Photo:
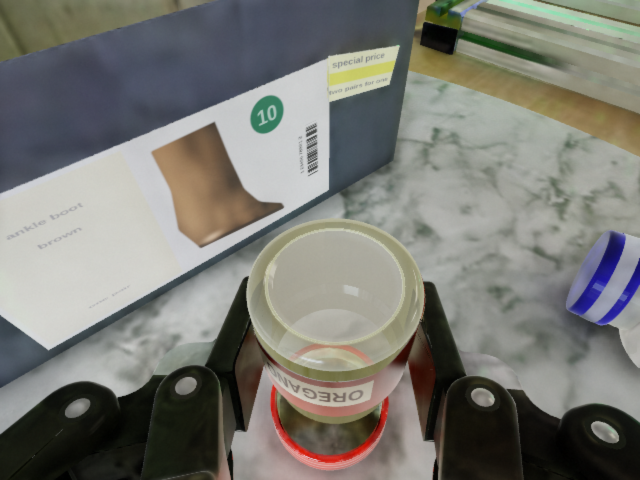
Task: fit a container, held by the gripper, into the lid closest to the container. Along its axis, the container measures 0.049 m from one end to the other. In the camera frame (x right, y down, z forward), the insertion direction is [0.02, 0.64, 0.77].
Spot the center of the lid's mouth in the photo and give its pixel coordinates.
(329, 395)

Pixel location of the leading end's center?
(334, 361)

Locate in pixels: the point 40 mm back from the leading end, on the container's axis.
(334, 297)

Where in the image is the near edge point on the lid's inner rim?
(329, 457)

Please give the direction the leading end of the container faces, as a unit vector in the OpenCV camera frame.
[0.03, 0.64, 0.76]

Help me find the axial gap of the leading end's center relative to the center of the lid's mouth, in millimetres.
20.7 mm

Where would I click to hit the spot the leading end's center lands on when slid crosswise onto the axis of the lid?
(328, 374)

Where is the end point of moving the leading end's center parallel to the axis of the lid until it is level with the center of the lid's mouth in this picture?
(334, 383)

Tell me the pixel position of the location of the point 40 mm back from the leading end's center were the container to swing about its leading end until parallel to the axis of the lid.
(334, 298)

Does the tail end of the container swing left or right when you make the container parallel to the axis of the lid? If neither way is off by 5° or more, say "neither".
neither

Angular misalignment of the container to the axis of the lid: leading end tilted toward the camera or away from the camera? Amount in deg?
Toward, 0.3°

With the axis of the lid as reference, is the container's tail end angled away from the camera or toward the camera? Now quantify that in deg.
Away, 0.3°

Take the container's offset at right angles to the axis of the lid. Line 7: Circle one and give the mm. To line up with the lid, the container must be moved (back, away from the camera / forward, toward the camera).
Forward, toward the camera, 4.7 mm
